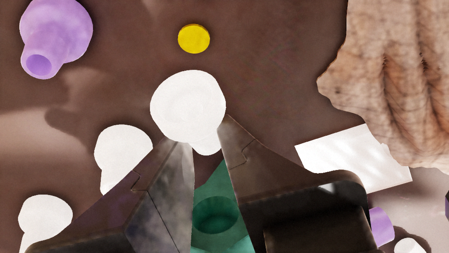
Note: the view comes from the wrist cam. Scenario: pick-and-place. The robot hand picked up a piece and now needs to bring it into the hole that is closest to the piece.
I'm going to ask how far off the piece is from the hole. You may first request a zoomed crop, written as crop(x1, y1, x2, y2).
crop(70, 3, 320, 253)
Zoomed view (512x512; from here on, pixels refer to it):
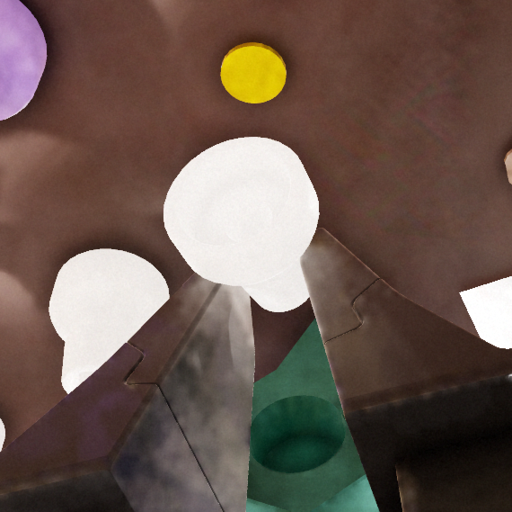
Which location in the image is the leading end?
[285, 284]
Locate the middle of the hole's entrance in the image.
[296, 432]
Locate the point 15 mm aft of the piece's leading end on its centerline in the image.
[259, 239]
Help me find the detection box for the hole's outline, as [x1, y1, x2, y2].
[247, 395, 345, 473]
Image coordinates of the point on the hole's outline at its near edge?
[304, 471]
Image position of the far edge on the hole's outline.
[288, 396]
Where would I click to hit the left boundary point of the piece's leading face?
[254, 295]
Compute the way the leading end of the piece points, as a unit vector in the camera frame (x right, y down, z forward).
[0.28, 0.54, 0.79]
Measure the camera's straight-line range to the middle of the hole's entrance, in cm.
21.0 cm
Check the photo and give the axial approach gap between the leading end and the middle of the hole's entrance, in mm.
31.2
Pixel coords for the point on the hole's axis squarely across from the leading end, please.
[269, 317]
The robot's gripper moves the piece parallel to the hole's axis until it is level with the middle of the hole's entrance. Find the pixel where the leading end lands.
[310, 399]
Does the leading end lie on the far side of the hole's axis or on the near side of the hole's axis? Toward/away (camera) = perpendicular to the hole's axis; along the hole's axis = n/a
Far side
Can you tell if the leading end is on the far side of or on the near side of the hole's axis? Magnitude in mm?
7.7 mm to the far side
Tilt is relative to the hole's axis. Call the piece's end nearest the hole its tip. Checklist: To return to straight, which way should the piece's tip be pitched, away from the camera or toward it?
The tip should be pitched 14° toward the camera.
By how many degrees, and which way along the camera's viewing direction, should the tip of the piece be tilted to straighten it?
14° toward the camera
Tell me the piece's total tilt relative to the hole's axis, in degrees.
17
